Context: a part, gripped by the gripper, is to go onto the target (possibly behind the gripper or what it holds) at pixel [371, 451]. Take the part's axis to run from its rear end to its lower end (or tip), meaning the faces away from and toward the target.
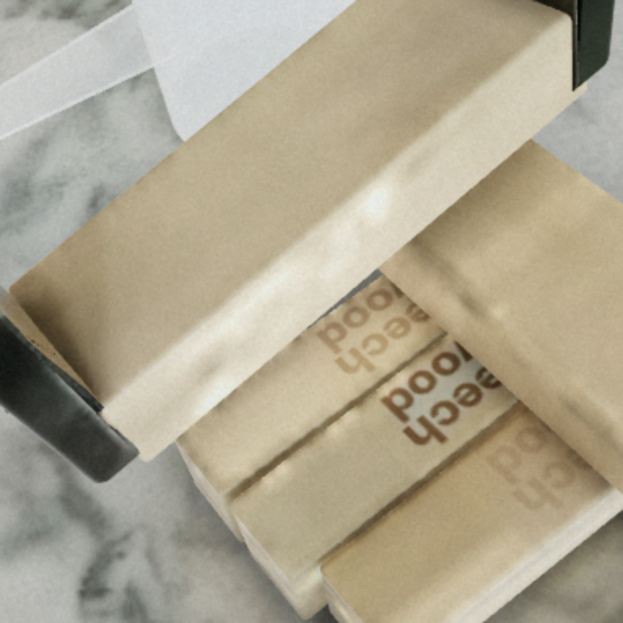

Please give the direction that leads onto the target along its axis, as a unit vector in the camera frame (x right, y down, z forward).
[0.23, 0.51, 0.83]

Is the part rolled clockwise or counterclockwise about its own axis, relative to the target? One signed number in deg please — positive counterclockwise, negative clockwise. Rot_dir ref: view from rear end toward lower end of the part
0.8

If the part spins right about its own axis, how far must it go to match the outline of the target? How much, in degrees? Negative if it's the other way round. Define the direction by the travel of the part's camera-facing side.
-0.8

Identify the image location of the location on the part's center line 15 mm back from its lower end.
(283, 151)

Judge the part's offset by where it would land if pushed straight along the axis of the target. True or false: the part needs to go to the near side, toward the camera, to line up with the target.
True

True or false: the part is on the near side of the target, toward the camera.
False

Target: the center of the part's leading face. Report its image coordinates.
(310, 224)

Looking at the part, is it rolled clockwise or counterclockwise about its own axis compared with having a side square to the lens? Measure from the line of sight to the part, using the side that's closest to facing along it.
counterclockwise

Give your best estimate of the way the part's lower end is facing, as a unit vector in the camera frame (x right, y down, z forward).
[0.36, 0.50, 0.79]

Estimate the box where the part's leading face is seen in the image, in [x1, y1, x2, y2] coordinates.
[54, 19, 591, 466]

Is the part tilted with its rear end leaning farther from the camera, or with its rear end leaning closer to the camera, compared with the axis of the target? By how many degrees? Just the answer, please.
farther, 0.9 deg

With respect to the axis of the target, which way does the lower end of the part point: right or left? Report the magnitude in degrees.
right, 8.1 deg

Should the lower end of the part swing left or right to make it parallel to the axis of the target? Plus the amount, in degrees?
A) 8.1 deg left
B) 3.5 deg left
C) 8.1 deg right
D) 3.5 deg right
A

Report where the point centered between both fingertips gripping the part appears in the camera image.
(322, 267)
